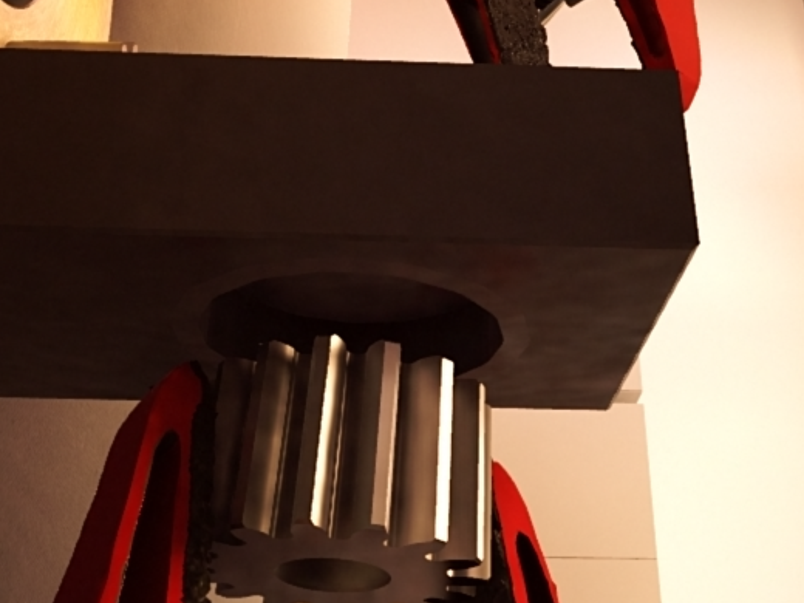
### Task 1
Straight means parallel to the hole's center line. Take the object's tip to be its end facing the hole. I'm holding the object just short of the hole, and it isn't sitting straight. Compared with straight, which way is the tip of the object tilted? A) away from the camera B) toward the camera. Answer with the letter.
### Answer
A

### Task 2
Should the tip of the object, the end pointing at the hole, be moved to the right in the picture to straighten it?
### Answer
No
